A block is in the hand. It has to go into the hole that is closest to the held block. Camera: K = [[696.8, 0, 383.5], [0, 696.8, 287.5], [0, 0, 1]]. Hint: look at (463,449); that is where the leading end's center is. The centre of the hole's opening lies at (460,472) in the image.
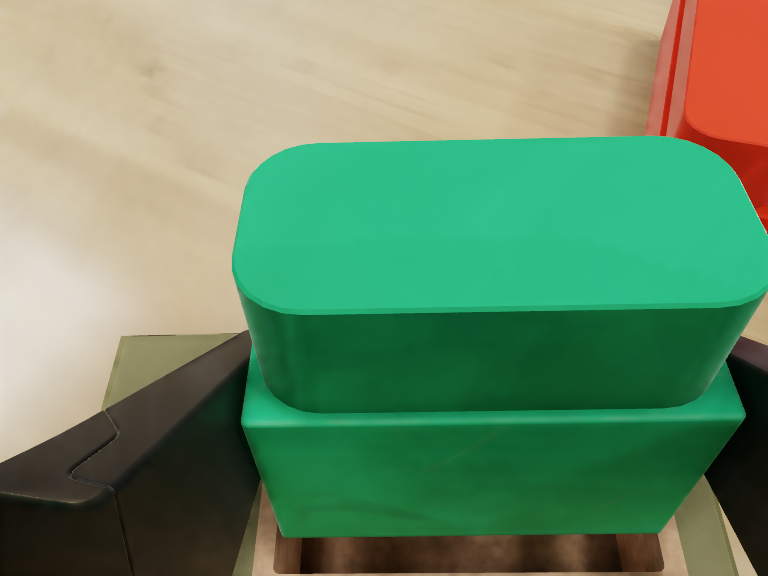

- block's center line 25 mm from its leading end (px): (474,372)
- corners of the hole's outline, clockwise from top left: (290,390), (624,383), (666,571), (272,574)
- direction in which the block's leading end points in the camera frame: [0.02, 0.65, 0.76]
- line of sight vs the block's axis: 28 deg
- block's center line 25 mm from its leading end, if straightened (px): (469,382)
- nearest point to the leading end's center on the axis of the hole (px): (462,453)
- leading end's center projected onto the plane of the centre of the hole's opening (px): (462,468)
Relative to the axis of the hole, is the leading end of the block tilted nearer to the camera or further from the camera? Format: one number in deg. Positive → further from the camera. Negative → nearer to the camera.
-4
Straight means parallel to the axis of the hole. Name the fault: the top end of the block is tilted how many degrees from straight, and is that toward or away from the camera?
4 degrees away from the camera
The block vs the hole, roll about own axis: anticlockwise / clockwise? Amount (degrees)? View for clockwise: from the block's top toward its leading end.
1 deg anticlockwise
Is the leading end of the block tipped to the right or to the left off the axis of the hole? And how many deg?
1 deg left
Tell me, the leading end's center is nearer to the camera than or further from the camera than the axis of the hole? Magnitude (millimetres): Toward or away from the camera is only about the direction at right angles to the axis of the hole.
0.8 mm further
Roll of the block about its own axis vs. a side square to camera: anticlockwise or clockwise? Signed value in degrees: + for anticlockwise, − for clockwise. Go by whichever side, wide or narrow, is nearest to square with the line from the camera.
+11
